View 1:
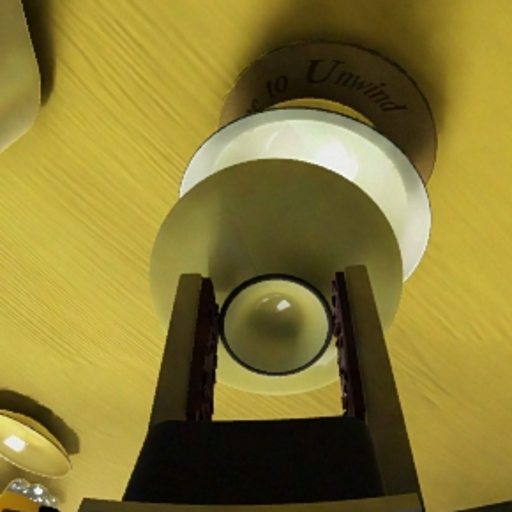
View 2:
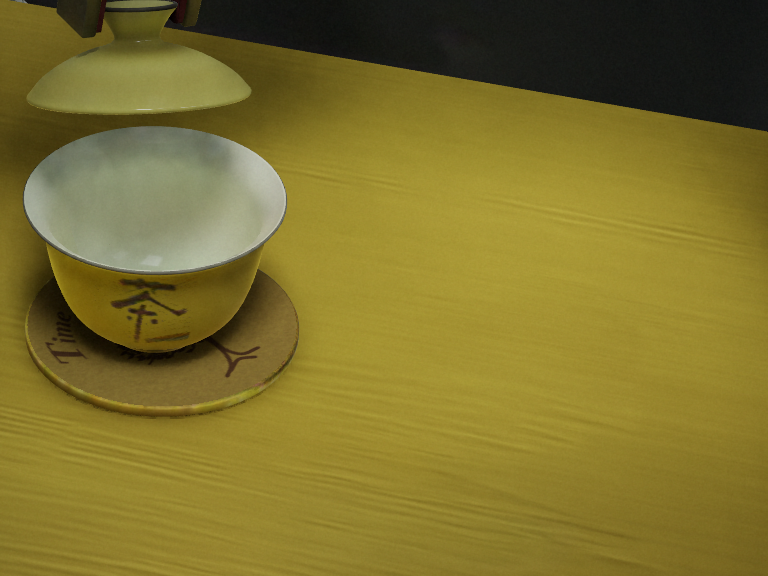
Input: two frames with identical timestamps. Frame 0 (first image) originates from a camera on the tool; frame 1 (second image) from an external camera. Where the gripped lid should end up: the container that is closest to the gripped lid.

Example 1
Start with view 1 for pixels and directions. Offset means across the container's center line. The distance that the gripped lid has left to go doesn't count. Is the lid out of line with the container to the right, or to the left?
left
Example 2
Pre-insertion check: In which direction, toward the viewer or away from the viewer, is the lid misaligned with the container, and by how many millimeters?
Toward the viewer, 5 mm
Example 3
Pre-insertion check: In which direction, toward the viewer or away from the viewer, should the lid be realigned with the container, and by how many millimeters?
Away from the viewer, 5 mm
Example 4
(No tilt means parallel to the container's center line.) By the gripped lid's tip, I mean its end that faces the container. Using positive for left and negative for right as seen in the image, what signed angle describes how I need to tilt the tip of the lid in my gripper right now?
-5°
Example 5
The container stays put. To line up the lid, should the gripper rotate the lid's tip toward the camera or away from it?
Rotate the tip 23° toward the camera.
